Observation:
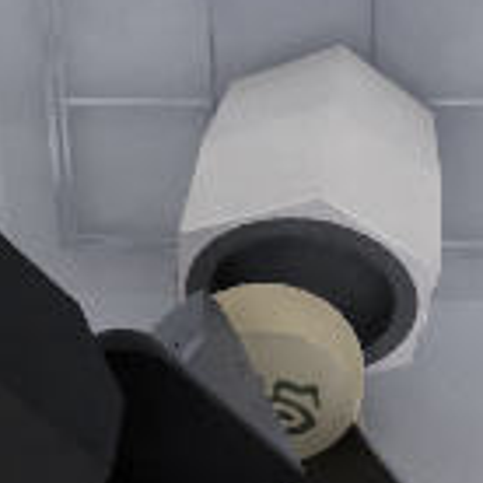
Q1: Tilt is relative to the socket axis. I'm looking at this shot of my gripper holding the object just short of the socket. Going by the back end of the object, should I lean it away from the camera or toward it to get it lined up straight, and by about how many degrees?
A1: Away from the camera, 10°

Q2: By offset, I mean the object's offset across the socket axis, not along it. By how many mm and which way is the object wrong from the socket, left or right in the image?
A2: 5.0 mm left

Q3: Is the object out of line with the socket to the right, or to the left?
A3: left

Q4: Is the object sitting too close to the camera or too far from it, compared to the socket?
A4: Too close

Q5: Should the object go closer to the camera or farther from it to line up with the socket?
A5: Farther
